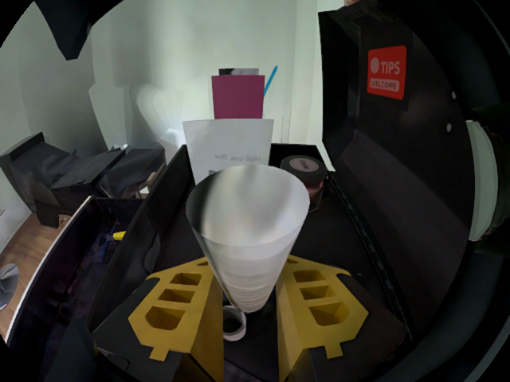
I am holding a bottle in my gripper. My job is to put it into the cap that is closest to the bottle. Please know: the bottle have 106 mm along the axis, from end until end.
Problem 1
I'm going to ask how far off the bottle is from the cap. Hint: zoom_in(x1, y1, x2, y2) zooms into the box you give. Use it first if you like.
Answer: zoom_in(180, 210, 320, 350)
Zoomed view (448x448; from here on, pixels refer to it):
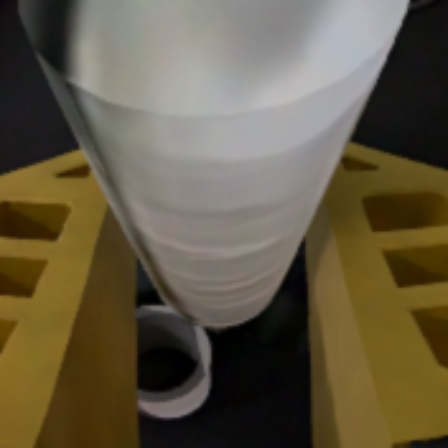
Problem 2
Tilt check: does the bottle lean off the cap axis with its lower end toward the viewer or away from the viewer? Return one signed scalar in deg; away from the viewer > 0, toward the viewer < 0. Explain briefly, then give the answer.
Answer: If it were straight, the bottle would be seen about 23° from end-on
It's seen about 14° from end-on
Its tail end leans 23 - 14 = 9° toward the viewer, so its lower end points away from the viewer
=> 9
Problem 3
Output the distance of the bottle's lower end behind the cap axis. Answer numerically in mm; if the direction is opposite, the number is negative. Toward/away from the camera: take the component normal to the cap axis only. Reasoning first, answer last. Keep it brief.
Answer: Lower end at [216, 295], cap at [155, 353]
Gap along the axis ≈ 5.0 mm
Pushed straight in, it lands at [216, 303]
Its miss has a component of 42.2 px away from the viewer
Scale that way ≈ 4.05 px/mm
Offset = 42.2 / 4.05 = 10.4 mm
=> 10.4
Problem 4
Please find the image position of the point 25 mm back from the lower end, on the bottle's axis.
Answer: [216, 264]
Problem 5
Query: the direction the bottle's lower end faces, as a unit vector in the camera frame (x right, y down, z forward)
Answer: [-0.03, 0.72, 0.70]
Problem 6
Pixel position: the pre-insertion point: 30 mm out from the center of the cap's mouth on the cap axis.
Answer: [141, 303]
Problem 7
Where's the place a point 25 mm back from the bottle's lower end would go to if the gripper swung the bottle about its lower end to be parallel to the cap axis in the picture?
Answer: [214, 244]
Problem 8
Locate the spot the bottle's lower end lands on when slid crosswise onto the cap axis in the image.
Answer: [153, 346]
